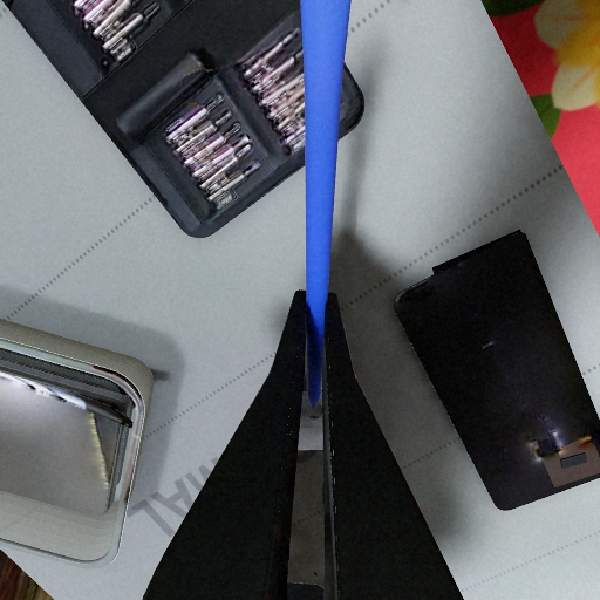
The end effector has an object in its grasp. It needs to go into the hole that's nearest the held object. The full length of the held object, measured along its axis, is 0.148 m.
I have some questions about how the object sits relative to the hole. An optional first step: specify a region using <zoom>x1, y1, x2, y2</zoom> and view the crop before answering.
<zoom>250, 320, 370, 440</zoom>
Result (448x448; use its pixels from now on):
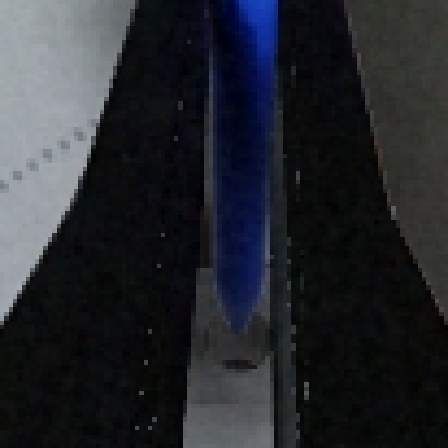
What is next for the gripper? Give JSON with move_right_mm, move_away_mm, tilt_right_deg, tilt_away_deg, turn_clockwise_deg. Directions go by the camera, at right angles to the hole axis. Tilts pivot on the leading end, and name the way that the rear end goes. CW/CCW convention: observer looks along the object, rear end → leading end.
{"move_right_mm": 0.1, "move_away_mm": -0.2, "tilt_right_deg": 0, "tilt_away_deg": 0, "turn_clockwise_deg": 0}
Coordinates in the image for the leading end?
(237,328)
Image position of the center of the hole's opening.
(238,338)
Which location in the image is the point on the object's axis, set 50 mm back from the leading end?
(244,102)
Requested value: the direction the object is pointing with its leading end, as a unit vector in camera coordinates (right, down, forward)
[0.02, 0.65, 0.76]
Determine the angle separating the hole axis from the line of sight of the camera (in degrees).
23°
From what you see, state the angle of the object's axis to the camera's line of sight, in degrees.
23°
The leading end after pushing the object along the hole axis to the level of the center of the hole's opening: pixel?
(237,336)
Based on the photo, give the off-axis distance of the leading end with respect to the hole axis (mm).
0.3 mm
